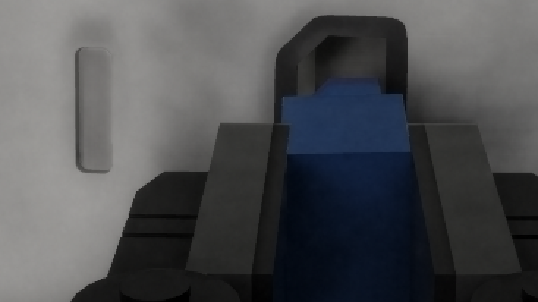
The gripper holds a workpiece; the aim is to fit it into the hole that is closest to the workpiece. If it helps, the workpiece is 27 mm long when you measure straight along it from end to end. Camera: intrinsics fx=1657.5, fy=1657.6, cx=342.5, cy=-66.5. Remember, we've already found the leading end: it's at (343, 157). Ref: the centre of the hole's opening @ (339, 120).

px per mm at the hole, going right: 9.2
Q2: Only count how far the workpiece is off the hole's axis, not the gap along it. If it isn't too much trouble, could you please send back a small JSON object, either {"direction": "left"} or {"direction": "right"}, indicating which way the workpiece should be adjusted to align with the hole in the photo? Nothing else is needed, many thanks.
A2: {"direction": "left"}
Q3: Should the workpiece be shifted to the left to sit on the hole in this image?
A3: Yes
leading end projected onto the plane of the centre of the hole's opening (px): (345, 153)
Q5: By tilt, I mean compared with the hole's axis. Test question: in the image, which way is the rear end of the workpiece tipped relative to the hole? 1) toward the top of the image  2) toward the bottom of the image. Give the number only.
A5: 2
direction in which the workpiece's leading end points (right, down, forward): [-0.01, -0.22, 0.98]
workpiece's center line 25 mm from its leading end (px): (346, 251)
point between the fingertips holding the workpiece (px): (349, 248)
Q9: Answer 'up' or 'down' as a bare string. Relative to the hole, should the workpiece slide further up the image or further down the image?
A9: up
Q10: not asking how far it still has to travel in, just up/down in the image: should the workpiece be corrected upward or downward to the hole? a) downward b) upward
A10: b
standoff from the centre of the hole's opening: 1.5 mm
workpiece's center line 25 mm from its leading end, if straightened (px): (298, 228)
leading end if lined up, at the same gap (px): (337, 123)
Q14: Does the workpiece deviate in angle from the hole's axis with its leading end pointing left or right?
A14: left
